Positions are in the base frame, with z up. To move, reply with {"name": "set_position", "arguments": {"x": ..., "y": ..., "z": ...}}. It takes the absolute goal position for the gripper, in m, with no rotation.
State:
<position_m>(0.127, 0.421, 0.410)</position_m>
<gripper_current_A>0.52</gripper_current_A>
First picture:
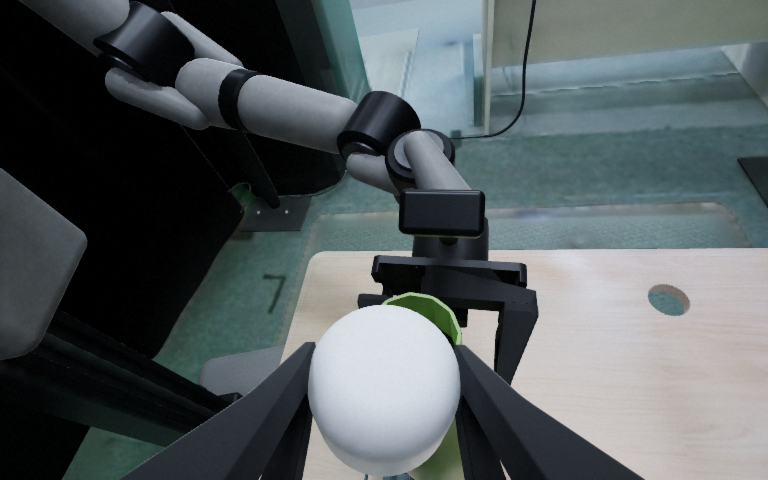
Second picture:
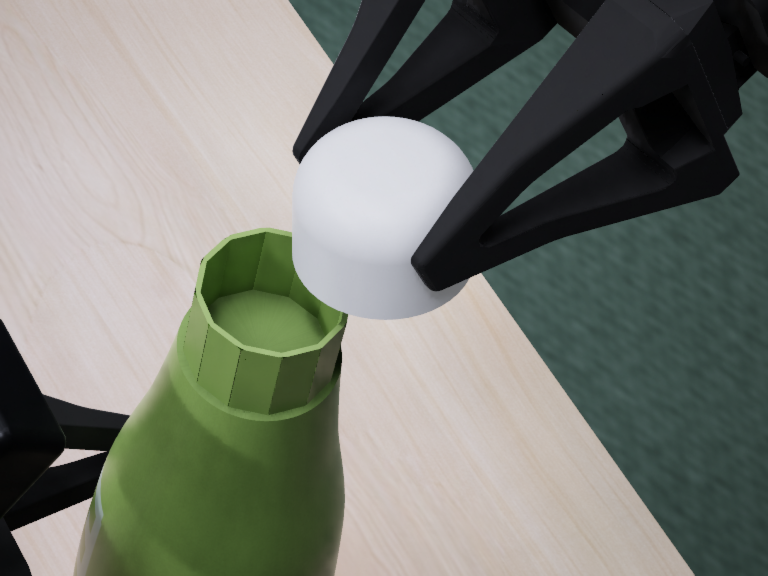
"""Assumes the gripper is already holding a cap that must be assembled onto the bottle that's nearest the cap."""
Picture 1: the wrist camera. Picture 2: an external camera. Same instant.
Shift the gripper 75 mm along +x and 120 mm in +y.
{"name": "set_position", "arguments": {"x": 0.202, "y": 0.541, "z": 0.410}}
